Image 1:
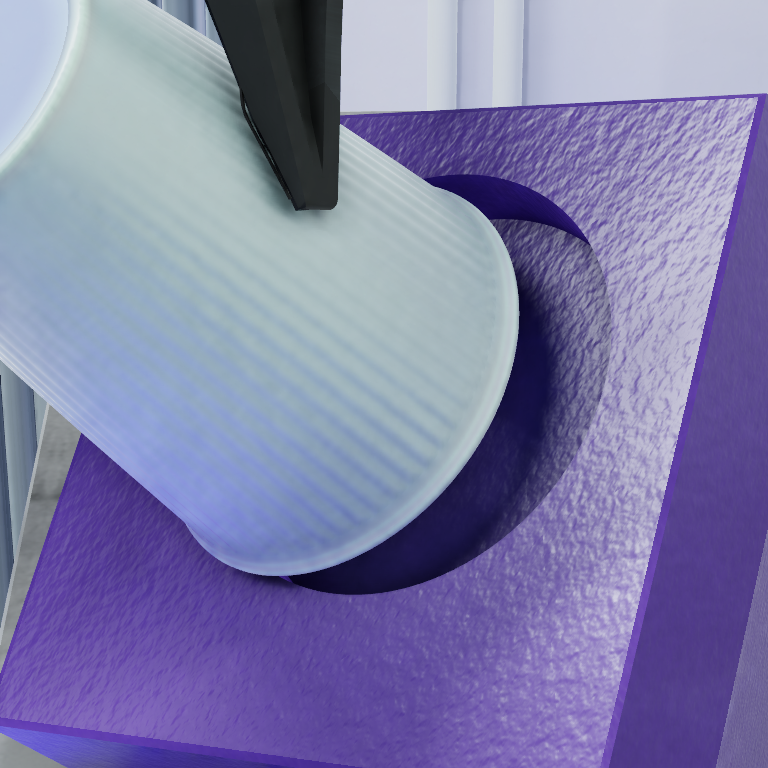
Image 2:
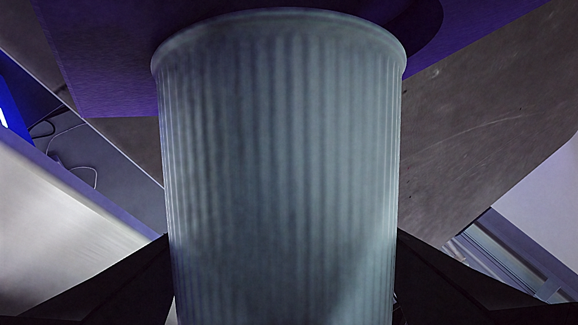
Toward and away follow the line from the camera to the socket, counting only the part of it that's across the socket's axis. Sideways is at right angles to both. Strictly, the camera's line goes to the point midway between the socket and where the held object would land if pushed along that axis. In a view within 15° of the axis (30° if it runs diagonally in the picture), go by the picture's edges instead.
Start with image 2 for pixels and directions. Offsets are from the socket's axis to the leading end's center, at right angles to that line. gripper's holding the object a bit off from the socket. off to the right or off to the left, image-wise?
to the left

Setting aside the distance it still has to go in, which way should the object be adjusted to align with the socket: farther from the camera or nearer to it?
Farther

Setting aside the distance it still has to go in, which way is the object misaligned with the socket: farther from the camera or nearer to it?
Nearer

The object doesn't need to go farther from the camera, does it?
Yes, it does.

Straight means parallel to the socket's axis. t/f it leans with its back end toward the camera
true

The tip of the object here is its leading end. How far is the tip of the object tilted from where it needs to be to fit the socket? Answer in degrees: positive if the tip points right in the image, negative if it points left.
+5°
